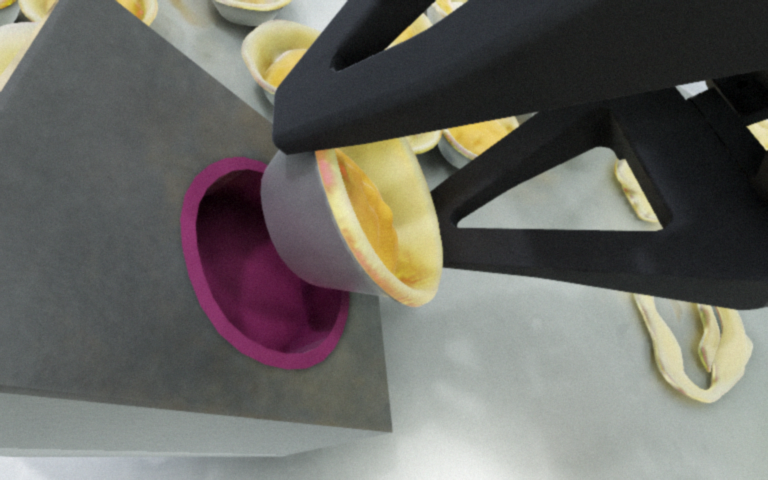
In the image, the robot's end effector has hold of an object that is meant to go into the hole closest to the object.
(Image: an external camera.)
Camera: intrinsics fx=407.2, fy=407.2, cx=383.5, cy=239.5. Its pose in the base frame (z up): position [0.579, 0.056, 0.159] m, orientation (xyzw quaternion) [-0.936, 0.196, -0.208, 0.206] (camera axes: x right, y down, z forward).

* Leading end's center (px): (302, 222)

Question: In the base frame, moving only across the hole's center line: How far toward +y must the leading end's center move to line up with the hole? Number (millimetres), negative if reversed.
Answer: -5.9
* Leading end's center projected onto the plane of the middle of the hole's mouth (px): (282, 234)
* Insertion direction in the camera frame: [-0.82, 0.38, 0.43]

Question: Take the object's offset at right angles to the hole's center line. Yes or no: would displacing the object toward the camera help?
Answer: Yes

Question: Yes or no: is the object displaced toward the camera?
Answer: No

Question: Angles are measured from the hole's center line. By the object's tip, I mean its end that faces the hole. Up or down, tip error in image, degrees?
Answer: Up 5°

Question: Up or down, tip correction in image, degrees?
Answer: Down 5°
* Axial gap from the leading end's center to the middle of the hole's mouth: 6.8 mm
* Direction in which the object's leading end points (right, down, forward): [-0.88, 0.32, 0.35]

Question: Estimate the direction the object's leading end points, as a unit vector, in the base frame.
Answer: [-0.66, 0.24, -0.71]
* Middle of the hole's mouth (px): (280, 256)
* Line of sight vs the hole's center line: 50 deg

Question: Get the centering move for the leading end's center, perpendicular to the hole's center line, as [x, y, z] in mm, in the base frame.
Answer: [-2.8, -5.9, 0.7]

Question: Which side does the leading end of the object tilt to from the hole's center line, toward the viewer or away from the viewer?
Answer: Toward

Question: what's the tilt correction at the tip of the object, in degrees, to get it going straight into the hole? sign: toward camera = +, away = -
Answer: -4°
